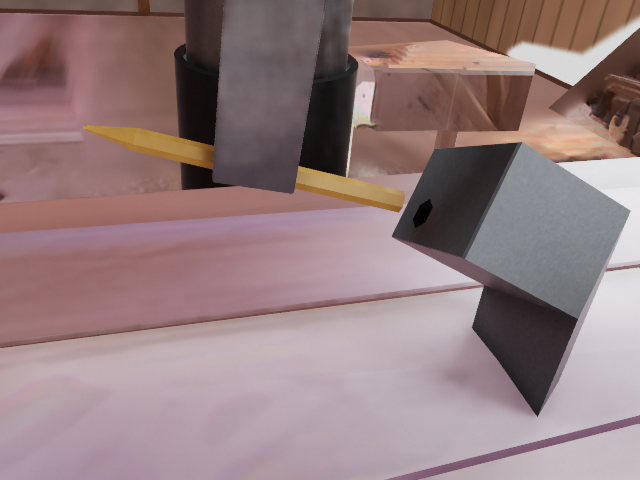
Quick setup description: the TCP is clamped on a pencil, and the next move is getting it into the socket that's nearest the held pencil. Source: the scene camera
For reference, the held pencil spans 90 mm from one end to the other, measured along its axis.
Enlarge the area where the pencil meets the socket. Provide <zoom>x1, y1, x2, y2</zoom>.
<zoom>310, 110, 470, 270</zoom>
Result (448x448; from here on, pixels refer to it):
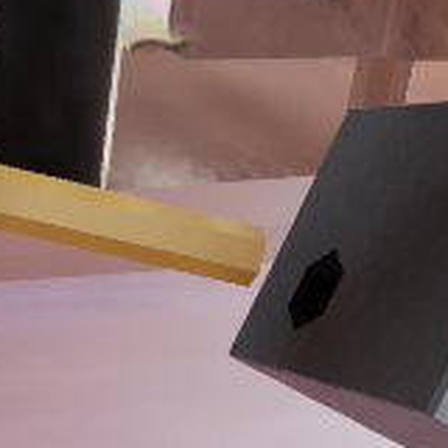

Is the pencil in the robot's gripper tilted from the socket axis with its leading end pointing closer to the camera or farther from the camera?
Closer

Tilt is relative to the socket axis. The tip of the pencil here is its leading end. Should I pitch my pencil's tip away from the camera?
Yes.

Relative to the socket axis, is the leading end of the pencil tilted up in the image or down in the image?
Up

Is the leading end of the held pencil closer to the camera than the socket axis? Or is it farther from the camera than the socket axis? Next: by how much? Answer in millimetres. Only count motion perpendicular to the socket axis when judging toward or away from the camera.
Farther, 0.5 mm
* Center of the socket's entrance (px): x=314, y=290
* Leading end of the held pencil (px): x=255, y=257
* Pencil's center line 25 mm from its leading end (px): x=23, y=202
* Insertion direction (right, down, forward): [0.86, 0.43, 0.29]
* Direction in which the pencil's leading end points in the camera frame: [0.97, 0.21, 0.14]
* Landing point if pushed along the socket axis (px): x=313, y=288
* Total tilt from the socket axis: 16 deg
